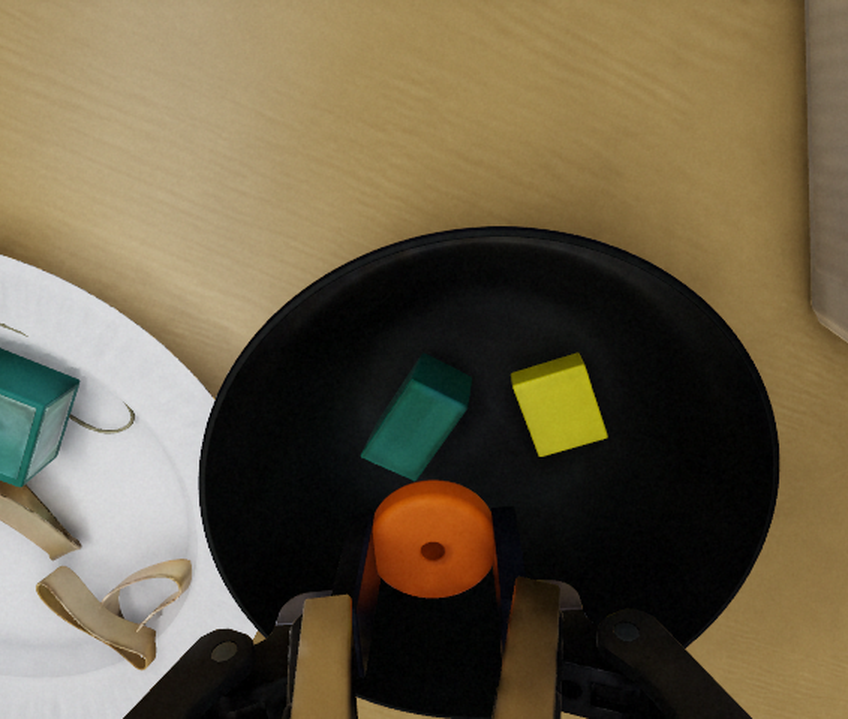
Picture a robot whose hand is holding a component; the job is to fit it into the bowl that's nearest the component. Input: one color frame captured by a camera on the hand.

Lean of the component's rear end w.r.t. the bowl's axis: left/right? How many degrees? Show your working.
Leading end at (433, 528)
10 mm back along its center line: (432, 552)
If it were straight, that would be at (433, 551)
The difference has a component of 0.3 px left
At about 3.61 px/mm, that's 0.3 / 3.61 = 0.1 mm
Its rear end leans asin(0.1 / 10) = 1° that way, so its leading end points right
=> left, 1 degree

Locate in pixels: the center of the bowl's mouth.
(492, 517)

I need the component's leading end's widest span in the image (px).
123 px

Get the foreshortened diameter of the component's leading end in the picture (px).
99 px

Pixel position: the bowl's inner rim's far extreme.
(499, 716)

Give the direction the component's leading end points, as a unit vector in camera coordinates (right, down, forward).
[-0.03, -0.40, 0.92]

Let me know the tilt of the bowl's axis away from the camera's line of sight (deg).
37 degrees

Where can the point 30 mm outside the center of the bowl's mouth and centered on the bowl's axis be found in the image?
(501, 589)

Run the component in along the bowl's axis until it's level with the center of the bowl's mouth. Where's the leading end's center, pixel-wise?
(433, 522)
